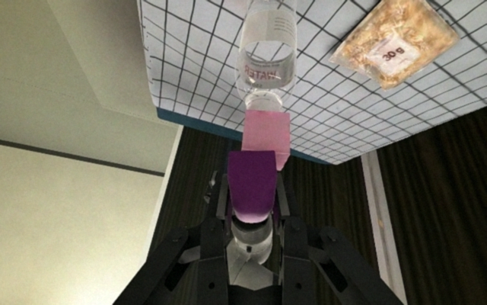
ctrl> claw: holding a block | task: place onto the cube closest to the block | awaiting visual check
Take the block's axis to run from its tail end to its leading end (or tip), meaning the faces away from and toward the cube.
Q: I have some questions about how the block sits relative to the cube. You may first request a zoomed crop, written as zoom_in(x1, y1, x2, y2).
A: zoom_in(180, 130, 320, 270)
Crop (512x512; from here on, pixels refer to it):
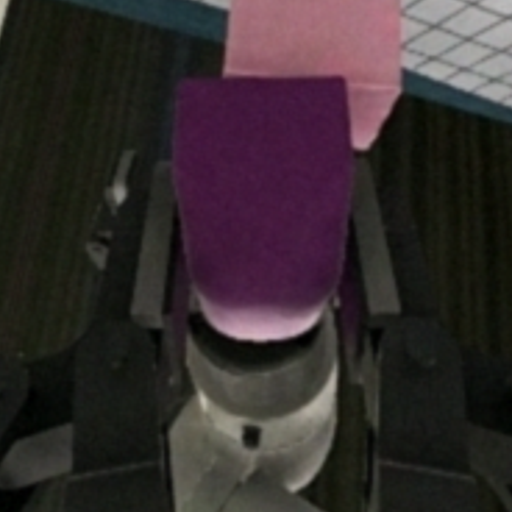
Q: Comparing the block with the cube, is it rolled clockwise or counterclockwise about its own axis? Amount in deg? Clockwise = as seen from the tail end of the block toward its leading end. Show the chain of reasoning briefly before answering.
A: Across its leading end, its midline runs from (190, 145) to (333, 143)
Matched to the cube, that would run from (190, 145) to (333, 144)
So it's rolled about 1° counterclockwise
So: Counterclockwise, 1°
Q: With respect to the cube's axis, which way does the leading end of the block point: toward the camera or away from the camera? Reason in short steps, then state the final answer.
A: If it were straight, the block would be seen about 71° from end-on
It's seen about 67° from end-on
Its tail end leans 71 - 67 = 4° toward the camera, so its leading end points away from the camera
So: Away
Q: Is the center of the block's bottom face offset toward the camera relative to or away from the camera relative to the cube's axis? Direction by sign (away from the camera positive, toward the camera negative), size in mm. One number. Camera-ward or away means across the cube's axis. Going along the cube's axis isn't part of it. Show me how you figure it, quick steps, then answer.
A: Leading end at (261, 144), cube at (303, 117)
Gap along the axis ≈ 4.2 mm
Pushed straight on, it lands at (263, 126)
Its miss has a component of 13.5 px away from the camera
Scale that way ≈ 1.67 px/mm
Offset = 13.5 / 1.67 = 8.1 mm
So: 8.1
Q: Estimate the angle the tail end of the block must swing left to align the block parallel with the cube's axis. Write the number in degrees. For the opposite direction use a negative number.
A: 7
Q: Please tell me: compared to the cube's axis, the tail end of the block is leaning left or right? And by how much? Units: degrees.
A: Right, 7°
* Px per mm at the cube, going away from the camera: 1.8
